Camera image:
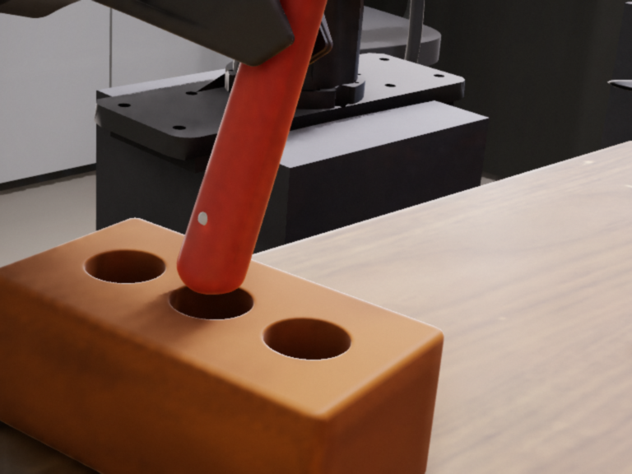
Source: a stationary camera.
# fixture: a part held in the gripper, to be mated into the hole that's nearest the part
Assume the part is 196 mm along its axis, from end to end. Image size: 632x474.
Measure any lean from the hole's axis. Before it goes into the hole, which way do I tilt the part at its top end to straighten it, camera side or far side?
Camera side
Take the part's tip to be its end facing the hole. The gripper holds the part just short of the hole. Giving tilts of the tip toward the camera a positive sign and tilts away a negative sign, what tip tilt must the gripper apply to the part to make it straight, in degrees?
-4°
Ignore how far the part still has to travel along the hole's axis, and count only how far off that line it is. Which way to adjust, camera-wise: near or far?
Near.
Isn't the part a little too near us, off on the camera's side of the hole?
No
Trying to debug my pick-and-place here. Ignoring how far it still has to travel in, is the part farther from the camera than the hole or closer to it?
Farther
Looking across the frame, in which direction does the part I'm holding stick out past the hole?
To the left.
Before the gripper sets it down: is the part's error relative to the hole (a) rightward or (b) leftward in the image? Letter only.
b
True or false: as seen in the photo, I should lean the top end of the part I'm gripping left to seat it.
True
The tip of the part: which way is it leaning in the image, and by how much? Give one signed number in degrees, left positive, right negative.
11°
